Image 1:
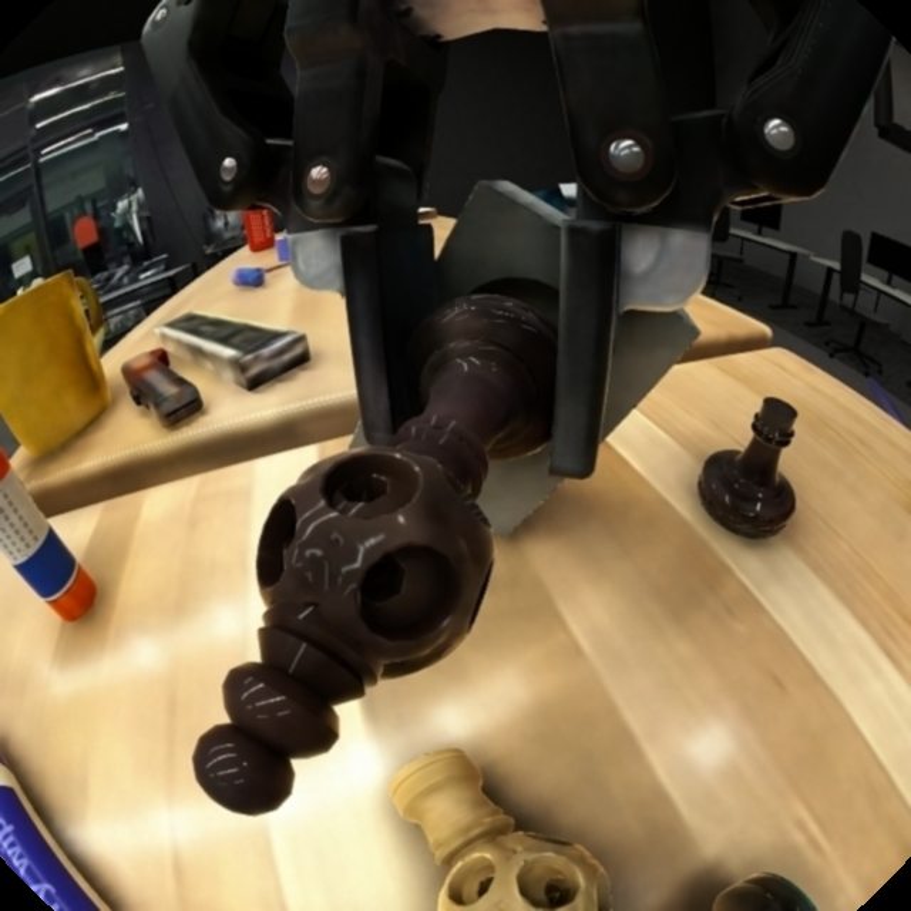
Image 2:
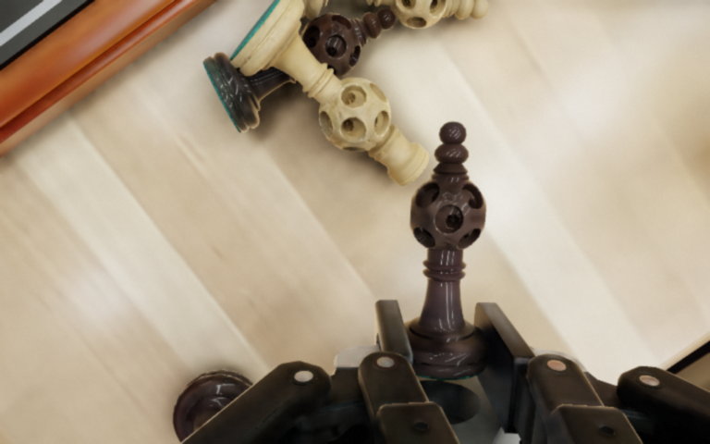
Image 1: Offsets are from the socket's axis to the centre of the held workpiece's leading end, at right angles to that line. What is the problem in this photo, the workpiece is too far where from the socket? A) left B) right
A

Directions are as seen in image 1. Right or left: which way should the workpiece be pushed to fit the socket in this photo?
It should be pushed to the right.

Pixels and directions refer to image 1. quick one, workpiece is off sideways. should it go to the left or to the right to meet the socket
to the right

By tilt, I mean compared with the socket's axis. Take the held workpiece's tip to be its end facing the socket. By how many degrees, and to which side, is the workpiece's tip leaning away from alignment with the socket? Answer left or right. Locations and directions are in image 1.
3.4 degrees, right

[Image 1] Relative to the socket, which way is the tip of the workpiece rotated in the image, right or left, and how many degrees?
Right, 3.4 degrees

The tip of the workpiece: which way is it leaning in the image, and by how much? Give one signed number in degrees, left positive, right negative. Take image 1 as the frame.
-3.4°
